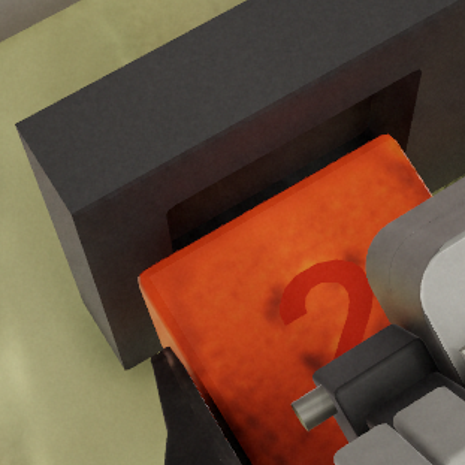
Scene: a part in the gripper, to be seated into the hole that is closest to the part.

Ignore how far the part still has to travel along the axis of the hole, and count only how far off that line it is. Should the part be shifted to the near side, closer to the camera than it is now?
No

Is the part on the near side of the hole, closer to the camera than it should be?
Yes

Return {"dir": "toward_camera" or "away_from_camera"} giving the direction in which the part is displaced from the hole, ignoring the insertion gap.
{"dir": "toward_camera"}

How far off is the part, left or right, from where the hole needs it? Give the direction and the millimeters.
11.5 mm left

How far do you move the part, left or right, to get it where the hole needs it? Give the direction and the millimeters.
11.5 mm right

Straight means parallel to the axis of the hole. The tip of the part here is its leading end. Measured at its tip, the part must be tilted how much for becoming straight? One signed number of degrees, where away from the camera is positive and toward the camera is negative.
+2°
